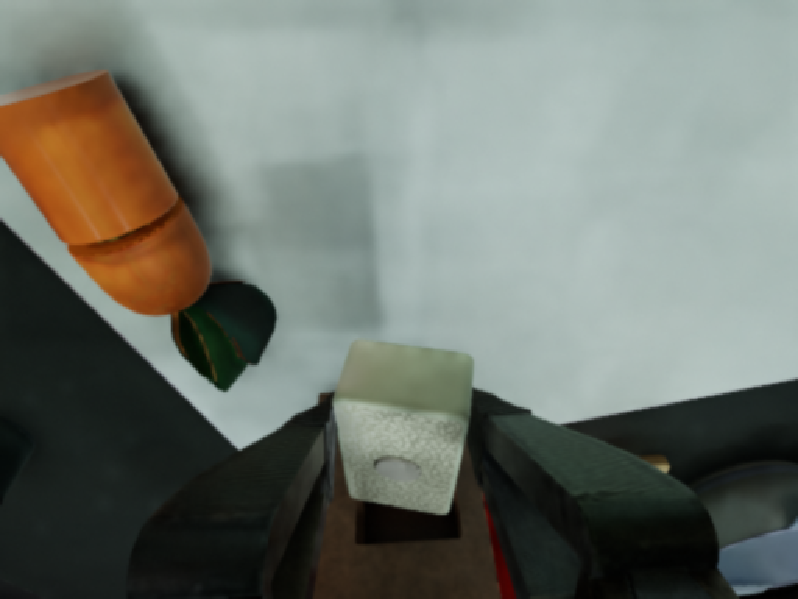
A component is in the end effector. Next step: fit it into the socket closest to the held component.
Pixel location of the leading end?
(403, 478)

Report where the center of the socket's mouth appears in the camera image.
(407, 507)

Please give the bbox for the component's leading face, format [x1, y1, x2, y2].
[351, 444, 452, 517]

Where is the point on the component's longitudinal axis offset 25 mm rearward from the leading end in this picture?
(402, 449)

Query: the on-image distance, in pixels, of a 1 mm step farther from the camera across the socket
2.3

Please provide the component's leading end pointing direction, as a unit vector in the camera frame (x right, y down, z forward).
[0.02, 0.70, 0.72]

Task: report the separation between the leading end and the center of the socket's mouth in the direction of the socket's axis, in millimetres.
25

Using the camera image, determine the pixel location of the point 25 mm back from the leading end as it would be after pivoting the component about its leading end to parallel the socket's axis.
(398, 445)

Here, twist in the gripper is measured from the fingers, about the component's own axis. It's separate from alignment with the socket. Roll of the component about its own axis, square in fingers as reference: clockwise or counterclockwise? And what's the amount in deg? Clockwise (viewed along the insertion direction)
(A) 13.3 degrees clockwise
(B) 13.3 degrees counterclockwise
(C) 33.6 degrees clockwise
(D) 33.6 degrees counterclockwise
A

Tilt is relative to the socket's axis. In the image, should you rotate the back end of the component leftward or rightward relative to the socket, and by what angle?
Leftward, 3.0°

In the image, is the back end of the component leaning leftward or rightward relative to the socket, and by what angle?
Rightward, 3.0°

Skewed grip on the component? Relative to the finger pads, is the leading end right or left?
right

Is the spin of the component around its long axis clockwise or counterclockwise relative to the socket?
clockwise

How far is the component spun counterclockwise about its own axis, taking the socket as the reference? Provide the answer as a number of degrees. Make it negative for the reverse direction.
-12.8

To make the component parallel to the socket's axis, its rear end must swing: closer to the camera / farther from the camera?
farther

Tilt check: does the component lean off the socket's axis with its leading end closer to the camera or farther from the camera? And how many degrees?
4.5 degrees farther

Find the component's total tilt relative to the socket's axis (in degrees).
5.4
